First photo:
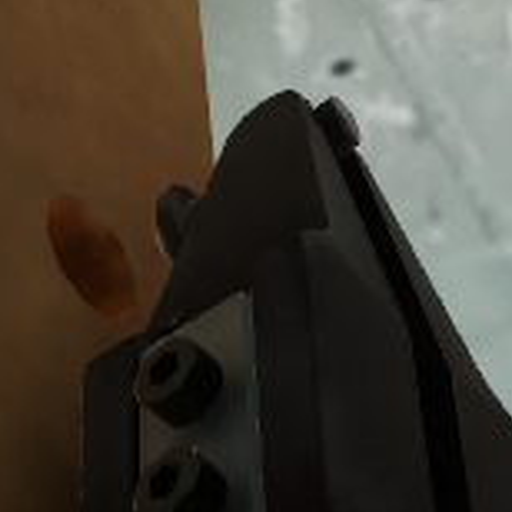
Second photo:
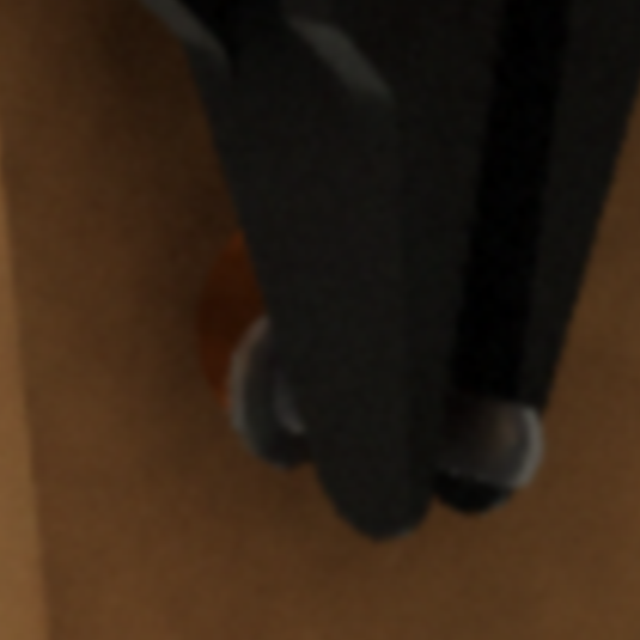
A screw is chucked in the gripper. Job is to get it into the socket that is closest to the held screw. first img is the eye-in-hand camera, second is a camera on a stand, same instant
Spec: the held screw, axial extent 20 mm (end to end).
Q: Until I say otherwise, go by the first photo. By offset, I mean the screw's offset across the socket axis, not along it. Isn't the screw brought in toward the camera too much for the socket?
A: No
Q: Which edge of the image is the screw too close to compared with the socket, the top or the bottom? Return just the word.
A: bottom
